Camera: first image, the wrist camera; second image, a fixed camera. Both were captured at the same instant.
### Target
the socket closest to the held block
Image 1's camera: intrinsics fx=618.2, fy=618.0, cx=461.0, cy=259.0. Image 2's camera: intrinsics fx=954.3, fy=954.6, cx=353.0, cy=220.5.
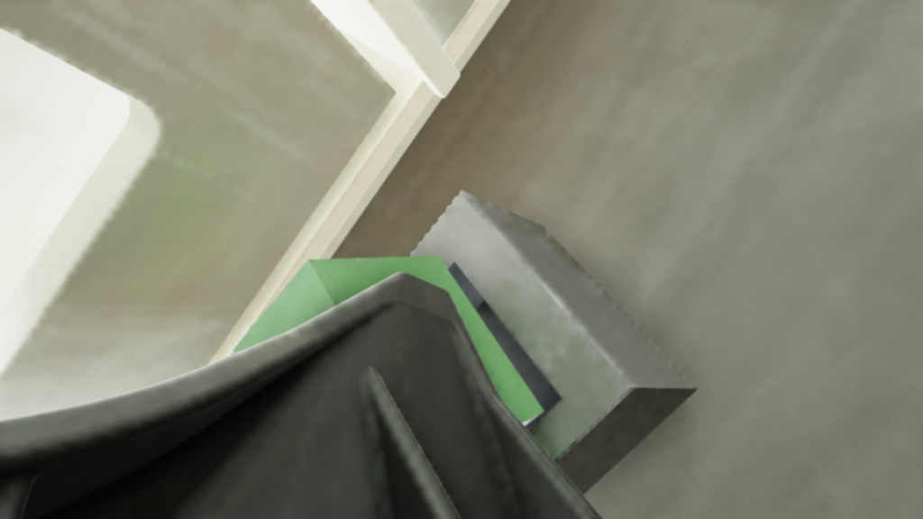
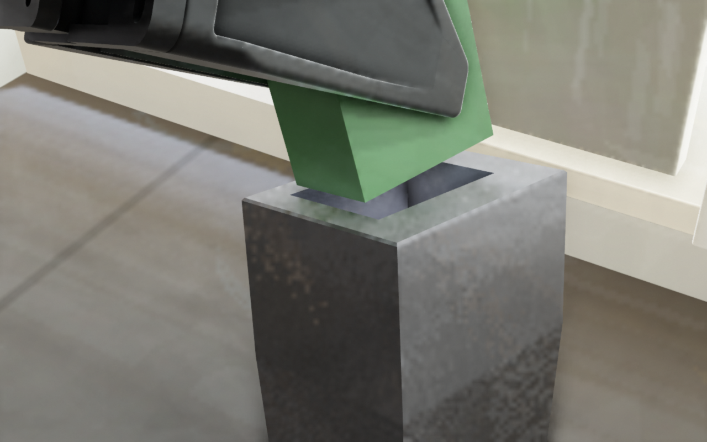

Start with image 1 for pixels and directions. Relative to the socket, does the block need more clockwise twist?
No.

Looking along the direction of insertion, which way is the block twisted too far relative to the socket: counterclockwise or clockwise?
clockwise

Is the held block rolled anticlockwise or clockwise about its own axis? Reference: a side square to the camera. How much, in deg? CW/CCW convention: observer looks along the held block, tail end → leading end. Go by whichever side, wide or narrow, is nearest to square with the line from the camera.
Anticlockwise, 21°

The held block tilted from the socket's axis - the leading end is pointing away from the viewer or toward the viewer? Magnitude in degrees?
Away, 3°

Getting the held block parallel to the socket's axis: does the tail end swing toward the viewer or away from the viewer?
Away

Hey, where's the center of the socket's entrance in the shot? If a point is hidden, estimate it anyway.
(463, 368)

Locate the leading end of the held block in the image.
(448, 365)

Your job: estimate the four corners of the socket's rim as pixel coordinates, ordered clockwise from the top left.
(454, 261), (562, 397), (474, 486), (385, 344)

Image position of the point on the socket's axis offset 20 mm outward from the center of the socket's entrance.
(402, 364)

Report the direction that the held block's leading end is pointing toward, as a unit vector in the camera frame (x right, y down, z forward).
[0.55, -0.02, 0.83]

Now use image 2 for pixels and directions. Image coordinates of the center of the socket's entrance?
(393, 183)

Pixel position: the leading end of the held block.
(394, 160)

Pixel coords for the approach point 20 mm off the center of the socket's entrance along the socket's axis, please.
(391, 98)

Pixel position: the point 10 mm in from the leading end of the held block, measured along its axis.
(385, 119)

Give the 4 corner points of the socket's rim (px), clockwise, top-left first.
(289, 194), (406, 154), (494, 173), (378, 219)

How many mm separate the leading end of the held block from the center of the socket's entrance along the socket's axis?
5.6 mm

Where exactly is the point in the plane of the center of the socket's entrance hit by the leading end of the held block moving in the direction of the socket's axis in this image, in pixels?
(395, 183)

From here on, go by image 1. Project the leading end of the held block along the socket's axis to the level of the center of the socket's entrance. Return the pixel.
(464, 366)
